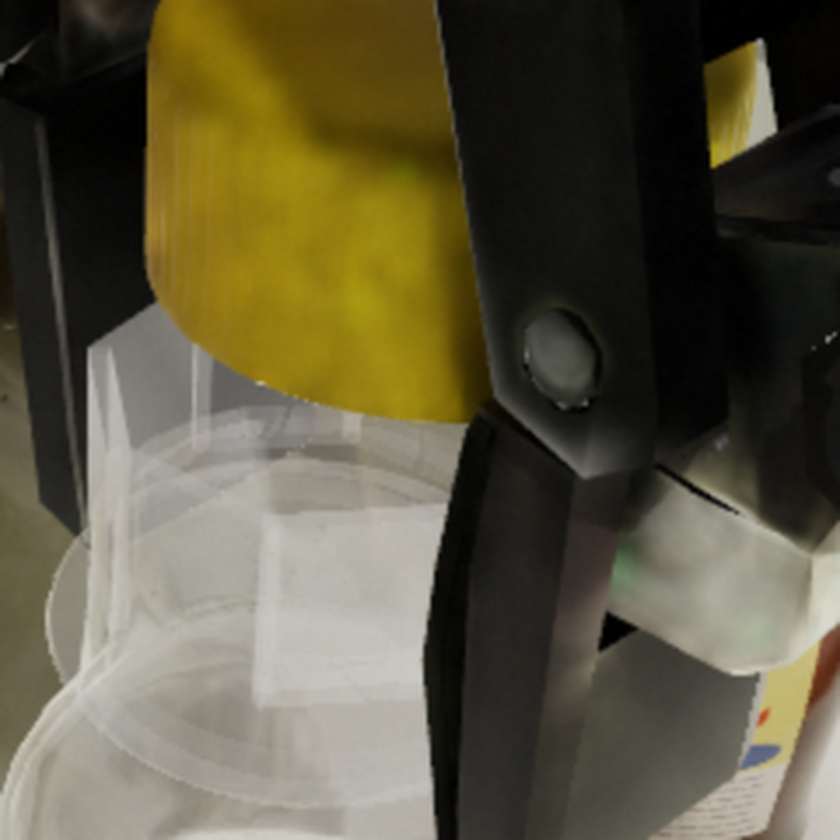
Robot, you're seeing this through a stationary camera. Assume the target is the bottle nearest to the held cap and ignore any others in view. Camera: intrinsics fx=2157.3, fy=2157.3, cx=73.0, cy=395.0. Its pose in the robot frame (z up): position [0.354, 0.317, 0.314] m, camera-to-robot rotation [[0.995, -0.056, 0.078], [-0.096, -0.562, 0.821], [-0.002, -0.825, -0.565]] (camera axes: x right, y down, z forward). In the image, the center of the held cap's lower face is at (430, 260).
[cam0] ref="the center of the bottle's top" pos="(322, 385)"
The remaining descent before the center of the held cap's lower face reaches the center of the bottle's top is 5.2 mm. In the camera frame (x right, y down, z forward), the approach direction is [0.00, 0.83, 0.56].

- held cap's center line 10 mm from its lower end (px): (442, 115)
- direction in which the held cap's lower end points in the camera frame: [0.03, 0.81, 0.58]
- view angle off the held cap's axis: 58 degrees
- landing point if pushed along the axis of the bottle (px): (422, 331)

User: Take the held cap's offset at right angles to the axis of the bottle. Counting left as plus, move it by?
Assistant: 6 mm

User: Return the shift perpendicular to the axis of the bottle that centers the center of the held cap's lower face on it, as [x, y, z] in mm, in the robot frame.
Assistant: [-7.4, -5.2, 0.0]

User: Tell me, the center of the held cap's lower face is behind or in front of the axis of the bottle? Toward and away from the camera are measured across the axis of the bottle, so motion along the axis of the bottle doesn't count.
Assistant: behind

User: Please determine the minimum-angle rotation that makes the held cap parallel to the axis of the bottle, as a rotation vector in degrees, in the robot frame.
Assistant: [-1, 2, 0]

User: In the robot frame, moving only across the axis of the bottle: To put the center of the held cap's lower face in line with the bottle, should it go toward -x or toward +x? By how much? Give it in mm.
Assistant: -x, 7 mm

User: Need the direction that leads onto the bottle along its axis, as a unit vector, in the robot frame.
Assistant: [0.00, 0.00, -1.00]

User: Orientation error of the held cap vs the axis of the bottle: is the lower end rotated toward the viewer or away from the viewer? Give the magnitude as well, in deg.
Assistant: away, 2 degrees

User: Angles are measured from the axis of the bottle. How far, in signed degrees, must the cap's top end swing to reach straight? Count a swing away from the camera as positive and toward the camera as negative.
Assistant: +2°

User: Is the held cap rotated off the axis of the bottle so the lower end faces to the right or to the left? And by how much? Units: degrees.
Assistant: right, 1 degree
